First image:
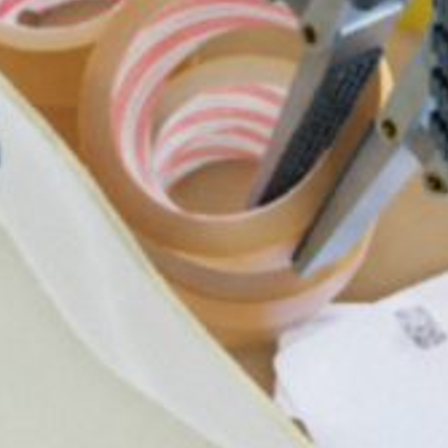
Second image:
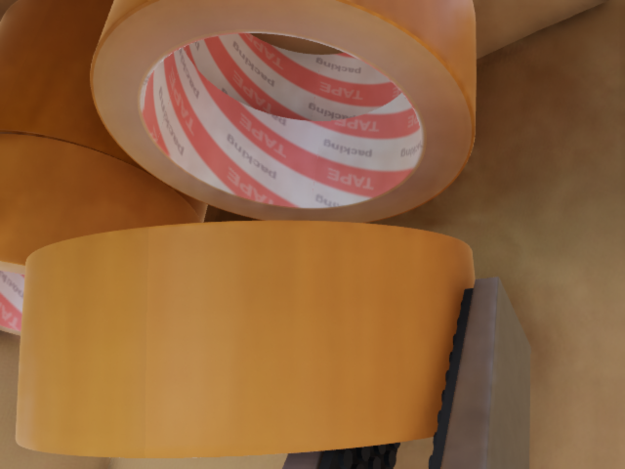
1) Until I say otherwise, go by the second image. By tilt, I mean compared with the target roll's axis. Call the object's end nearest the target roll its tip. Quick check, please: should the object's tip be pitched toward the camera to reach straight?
No

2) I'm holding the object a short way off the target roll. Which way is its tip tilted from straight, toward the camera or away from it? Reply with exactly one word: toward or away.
toward

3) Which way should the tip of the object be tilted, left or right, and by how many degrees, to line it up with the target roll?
Right, 11 degrees

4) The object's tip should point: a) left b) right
b

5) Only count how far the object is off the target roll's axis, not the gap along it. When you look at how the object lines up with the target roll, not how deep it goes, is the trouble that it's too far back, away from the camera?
No
